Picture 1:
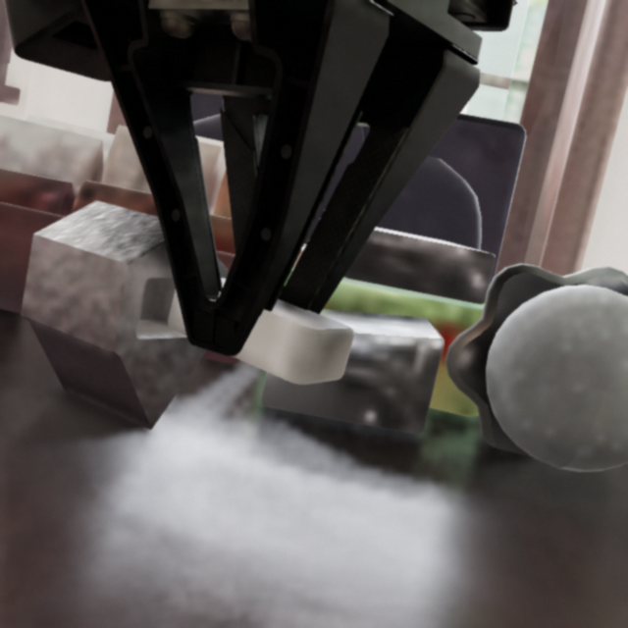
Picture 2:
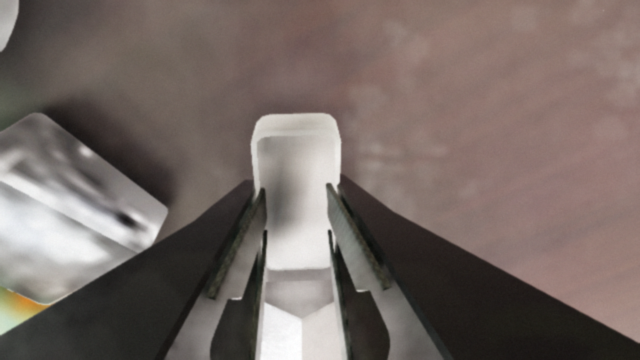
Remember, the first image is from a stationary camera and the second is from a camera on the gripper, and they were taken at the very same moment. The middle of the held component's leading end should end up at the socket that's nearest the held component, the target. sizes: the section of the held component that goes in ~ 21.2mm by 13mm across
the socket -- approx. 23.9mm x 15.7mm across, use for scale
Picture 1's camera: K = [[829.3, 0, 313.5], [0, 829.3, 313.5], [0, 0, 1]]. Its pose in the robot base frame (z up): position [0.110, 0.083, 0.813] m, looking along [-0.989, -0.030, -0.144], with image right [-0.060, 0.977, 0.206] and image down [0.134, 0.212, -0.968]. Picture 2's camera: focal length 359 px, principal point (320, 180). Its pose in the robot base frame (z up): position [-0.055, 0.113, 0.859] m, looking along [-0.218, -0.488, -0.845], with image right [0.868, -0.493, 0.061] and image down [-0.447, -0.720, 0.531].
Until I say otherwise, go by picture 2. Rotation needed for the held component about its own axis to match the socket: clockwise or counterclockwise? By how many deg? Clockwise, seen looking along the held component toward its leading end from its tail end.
1° counterclockwise
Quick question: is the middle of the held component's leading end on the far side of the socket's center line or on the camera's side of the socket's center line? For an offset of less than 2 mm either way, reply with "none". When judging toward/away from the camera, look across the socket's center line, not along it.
Camera's side
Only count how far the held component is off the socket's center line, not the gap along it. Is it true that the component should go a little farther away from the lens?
Yes
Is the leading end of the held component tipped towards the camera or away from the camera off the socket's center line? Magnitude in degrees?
4° towards
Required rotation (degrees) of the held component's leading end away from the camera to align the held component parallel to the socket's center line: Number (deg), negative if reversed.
4
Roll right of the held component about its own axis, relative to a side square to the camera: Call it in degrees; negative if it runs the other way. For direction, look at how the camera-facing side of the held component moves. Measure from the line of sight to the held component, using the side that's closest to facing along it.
-1
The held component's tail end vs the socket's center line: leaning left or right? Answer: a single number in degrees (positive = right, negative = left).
-1
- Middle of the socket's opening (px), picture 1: (174, 308)
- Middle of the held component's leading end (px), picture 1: (194, 300)
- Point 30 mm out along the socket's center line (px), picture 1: (265, 340)
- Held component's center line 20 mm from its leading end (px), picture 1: (255, 325)
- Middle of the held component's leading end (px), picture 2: (299, 256)
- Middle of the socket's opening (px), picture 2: (300, 261)
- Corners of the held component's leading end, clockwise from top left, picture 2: (269, 243), (329, 241), (333, 270), (266, 273)
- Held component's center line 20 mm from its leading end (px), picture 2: (297, 199)
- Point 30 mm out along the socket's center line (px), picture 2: (299, 181)
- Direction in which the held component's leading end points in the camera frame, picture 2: [0.00, 0.88, 0.48]
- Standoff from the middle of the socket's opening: 5.8 mm
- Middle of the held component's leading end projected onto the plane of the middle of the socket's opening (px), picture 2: (299, 270)
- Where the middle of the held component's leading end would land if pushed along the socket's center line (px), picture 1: (177, 294)
